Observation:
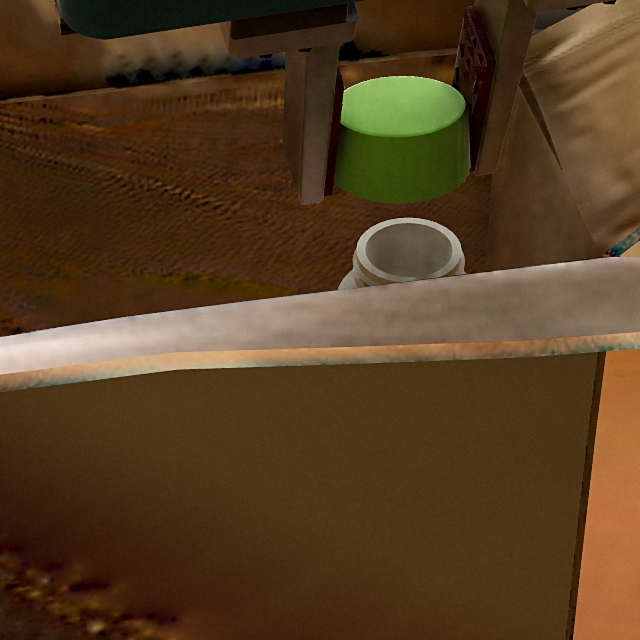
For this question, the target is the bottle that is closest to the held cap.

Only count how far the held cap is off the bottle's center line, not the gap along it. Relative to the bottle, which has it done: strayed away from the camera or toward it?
toward
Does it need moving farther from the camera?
Yes.
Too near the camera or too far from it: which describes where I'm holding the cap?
Too near the camera.
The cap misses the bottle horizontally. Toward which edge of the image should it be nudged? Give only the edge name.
right
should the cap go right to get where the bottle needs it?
yes
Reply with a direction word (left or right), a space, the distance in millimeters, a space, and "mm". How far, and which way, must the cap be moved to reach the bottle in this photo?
right 2.2 mm
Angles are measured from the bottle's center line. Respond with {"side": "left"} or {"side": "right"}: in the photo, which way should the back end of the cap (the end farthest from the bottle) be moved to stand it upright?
{"side": "right"}
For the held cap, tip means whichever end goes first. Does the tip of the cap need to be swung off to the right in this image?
No.
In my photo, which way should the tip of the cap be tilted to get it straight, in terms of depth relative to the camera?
Away from the camera
